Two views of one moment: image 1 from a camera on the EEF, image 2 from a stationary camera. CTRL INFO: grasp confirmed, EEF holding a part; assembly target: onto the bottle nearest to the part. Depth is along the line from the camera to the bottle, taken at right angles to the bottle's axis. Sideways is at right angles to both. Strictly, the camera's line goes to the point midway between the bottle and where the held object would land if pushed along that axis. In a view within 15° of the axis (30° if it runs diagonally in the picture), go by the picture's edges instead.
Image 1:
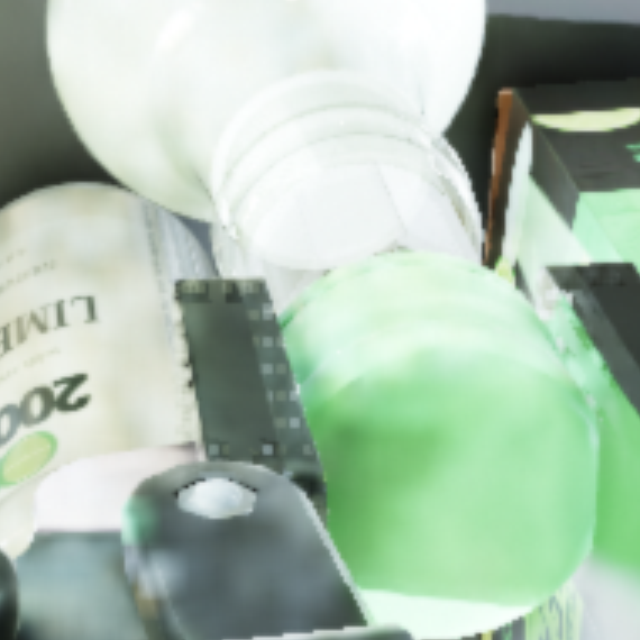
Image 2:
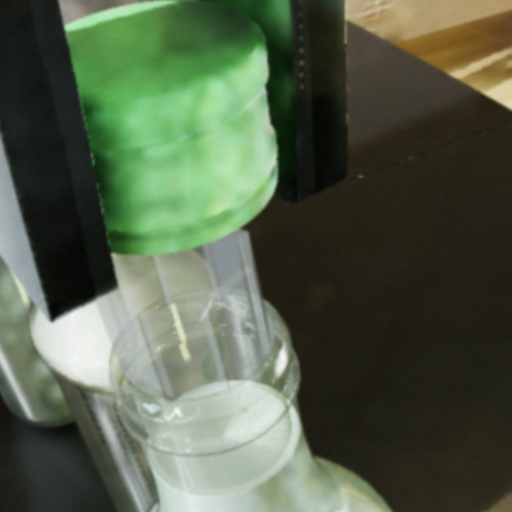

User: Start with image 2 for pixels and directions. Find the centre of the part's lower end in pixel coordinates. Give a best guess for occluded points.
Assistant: [164, 186]

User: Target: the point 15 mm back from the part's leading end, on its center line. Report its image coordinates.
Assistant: [141, 63]

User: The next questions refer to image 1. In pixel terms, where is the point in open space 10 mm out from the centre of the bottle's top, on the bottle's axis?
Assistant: [409, 398]

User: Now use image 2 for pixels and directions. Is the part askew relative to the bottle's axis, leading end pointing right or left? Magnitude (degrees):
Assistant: left, 4 degrees

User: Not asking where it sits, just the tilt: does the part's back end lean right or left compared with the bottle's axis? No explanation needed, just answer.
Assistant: right

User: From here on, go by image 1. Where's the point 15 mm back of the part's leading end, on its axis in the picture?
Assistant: [437, 484]

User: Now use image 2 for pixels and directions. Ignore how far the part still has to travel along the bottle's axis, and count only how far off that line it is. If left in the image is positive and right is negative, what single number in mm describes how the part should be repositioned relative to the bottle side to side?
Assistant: +1.5 mm

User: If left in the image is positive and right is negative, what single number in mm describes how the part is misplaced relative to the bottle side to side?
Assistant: -1.5 mm

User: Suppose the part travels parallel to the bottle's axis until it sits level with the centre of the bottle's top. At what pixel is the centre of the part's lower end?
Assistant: [186, 265]

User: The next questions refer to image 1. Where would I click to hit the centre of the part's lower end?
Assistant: [401, 390]

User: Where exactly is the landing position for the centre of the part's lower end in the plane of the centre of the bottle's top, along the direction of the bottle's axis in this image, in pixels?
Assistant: [374, 319]

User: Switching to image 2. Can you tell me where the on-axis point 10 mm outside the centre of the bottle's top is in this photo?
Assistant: [152, 193]

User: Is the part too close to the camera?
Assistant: Yes.

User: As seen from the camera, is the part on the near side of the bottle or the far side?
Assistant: near

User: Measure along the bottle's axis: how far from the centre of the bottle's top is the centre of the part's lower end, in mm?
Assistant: 11.1 mm

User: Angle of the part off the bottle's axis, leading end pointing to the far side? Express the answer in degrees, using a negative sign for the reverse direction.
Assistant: 4

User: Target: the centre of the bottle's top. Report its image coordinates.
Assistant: [172, 264]

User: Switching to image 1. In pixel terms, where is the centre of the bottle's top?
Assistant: [384, 334]

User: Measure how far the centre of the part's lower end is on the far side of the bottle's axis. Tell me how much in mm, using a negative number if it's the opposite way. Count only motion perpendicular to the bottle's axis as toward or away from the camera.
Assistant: -1.8
